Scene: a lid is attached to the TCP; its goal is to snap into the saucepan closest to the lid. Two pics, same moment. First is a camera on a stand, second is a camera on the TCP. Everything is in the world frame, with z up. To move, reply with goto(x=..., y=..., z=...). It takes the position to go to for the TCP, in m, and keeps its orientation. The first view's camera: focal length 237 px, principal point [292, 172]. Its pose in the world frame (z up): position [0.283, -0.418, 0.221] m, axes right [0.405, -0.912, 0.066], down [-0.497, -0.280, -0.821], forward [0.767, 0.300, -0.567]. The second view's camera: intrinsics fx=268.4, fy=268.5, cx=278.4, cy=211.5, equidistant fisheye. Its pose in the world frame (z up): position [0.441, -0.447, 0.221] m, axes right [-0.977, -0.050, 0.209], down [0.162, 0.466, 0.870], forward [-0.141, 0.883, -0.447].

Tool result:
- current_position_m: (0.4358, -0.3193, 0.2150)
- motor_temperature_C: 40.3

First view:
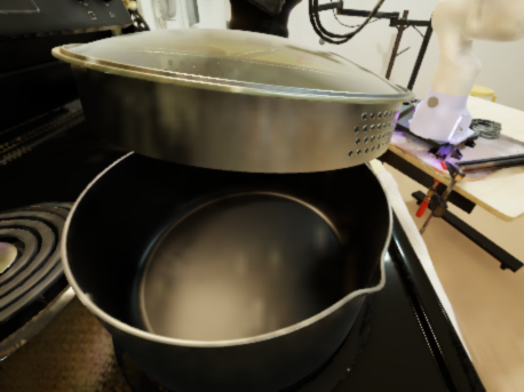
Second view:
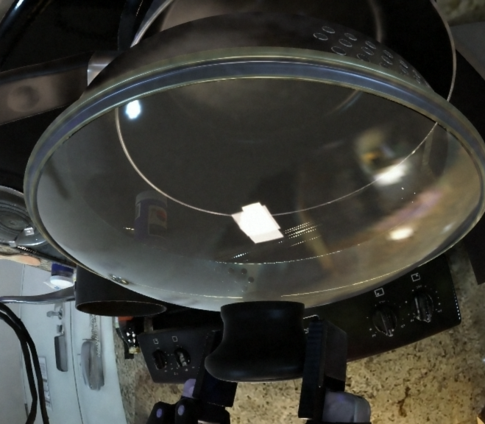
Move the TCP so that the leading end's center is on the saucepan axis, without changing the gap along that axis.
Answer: goto(x=0.4027, y=-0.3313, z=0.2150)
